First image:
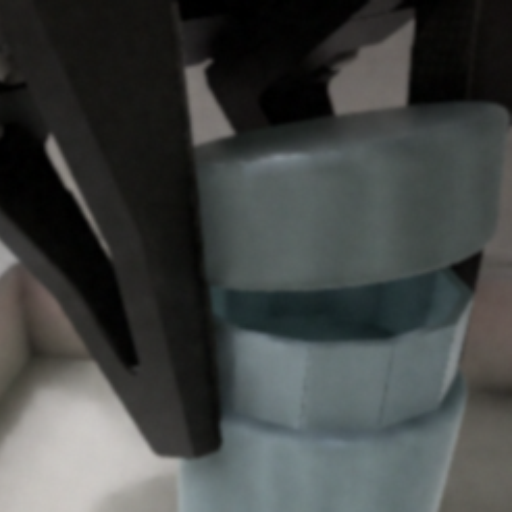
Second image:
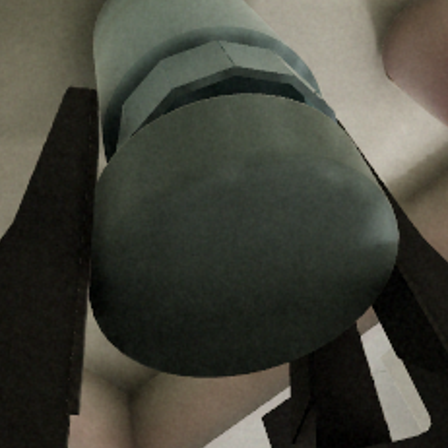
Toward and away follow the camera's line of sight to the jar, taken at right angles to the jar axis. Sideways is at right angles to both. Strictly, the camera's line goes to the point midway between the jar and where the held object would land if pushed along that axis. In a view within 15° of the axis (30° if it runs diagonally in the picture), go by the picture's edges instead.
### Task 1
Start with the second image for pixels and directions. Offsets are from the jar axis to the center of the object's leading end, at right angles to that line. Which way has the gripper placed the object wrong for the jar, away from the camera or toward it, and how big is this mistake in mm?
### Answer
Away from the camera, 2.1 mm.
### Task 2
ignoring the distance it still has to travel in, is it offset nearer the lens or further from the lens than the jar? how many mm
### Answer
further from the lens, 2.1 mm
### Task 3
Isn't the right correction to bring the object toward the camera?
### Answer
Yes
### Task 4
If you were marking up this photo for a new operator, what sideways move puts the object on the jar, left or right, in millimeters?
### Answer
Right, 3.0 mm
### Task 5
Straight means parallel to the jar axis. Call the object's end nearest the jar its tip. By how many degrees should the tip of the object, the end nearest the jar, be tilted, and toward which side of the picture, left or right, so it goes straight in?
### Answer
5° to the left
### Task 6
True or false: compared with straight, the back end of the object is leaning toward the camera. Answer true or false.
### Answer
false
